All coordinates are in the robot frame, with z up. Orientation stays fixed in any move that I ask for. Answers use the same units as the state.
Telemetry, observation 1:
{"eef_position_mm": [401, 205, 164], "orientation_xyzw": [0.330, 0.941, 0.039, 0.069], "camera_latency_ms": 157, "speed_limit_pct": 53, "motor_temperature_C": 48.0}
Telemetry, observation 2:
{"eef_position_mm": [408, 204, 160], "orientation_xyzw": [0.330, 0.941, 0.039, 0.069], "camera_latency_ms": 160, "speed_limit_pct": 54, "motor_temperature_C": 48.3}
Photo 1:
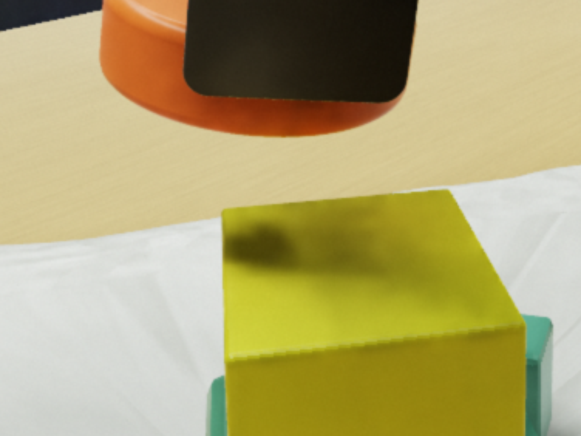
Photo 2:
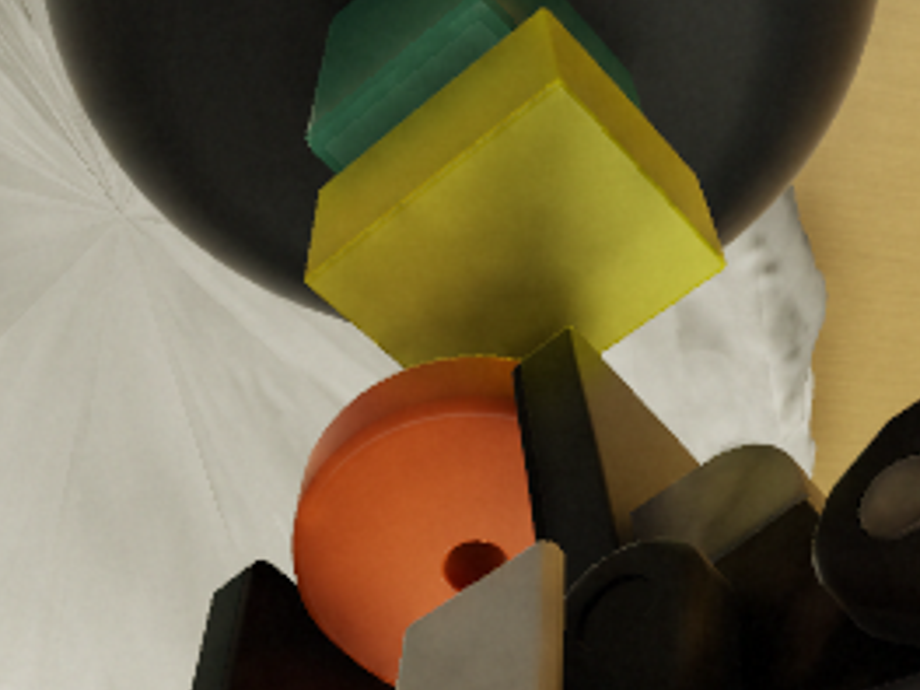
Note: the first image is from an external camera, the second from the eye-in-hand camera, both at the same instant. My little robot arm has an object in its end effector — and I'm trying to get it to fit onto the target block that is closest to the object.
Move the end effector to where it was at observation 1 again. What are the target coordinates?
[401, 205, 164]
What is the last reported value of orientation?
[0.330, 0.941, 0.039, 0.069]
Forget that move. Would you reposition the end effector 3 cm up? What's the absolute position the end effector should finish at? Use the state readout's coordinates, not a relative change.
[408, 204, 190]
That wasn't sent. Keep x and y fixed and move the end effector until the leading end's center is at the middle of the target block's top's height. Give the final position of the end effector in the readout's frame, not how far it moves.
[408, 204, 143]
